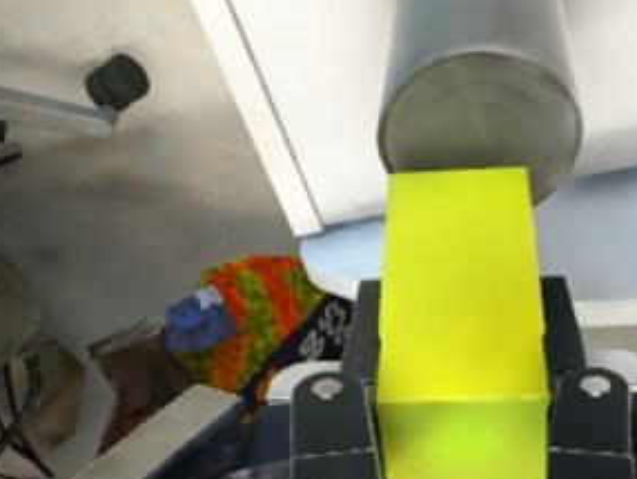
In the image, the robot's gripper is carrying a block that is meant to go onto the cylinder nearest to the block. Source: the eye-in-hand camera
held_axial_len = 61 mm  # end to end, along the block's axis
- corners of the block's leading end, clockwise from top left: [388, 171], [527, 164], [528, 263], [400, 269]
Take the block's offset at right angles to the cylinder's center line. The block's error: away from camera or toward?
Away from the camera.
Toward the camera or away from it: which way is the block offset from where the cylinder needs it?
Away
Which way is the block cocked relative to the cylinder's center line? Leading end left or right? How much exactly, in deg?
1 deg left
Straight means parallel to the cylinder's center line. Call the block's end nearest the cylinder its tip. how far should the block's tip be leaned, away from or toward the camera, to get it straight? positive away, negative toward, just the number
+3°
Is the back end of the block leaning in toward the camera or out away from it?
away
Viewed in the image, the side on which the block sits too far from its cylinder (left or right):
Left
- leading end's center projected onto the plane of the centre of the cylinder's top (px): [461, 211]
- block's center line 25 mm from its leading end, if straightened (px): [460, 296]
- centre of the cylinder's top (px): [479, 139]
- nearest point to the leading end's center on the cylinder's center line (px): [479, 147]
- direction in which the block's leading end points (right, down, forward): [-0.01, -0.66, 0.75]
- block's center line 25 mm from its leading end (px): [463, 301]
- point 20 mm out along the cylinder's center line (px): [480, 196]
